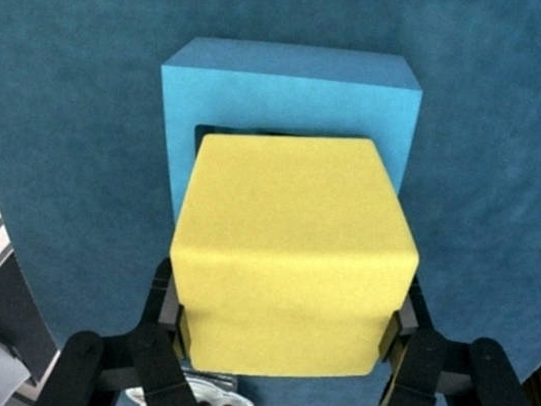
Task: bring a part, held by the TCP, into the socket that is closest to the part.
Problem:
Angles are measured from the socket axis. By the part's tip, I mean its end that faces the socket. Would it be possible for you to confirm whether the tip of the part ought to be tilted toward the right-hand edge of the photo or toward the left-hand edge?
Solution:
It ought to be tilted toward the right-hand edge.
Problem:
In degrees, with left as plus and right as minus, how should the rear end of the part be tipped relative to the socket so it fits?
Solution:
+7°
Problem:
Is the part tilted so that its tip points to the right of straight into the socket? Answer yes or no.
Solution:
no
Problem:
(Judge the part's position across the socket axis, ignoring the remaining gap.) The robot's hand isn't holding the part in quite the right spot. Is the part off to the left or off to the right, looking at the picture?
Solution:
It's off to the right.
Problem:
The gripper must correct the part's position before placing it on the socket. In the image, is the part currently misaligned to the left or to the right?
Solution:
To the right
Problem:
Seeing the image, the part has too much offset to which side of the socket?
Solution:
The right
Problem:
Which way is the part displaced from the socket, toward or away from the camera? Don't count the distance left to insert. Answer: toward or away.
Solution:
toward
